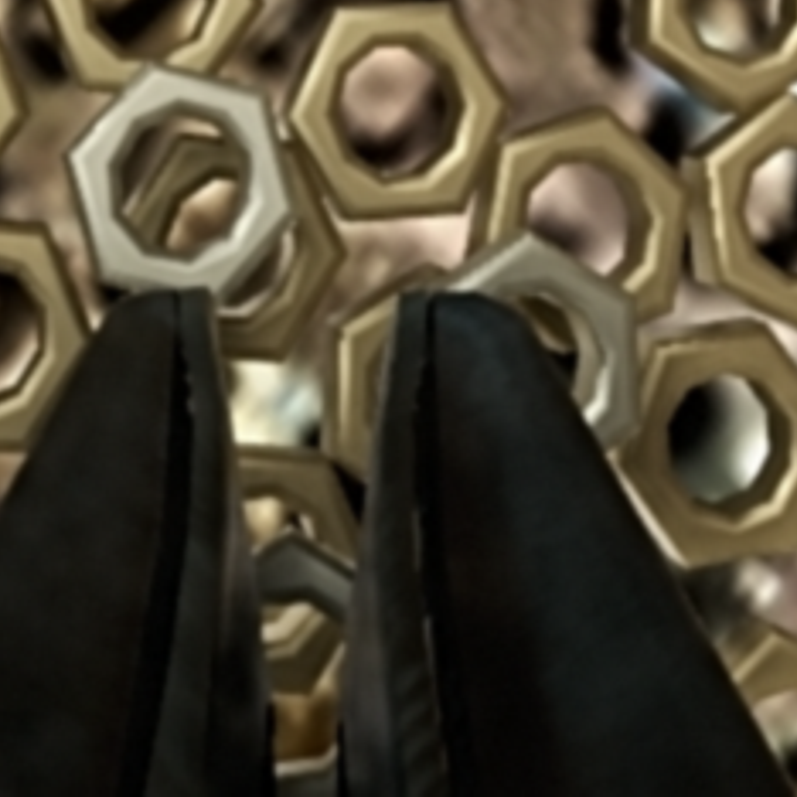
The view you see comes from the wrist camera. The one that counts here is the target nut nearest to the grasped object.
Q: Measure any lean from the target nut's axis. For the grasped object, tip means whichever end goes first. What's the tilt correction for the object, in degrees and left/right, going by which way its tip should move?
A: 8° left

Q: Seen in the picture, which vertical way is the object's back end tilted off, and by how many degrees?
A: Up, 5°

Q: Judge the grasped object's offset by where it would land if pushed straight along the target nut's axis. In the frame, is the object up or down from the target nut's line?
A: It's down from the line in the frame.

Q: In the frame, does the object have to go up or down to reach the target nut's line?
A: It has to go up in the frame.

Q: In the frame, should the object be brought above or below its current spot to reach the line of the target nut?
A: Above
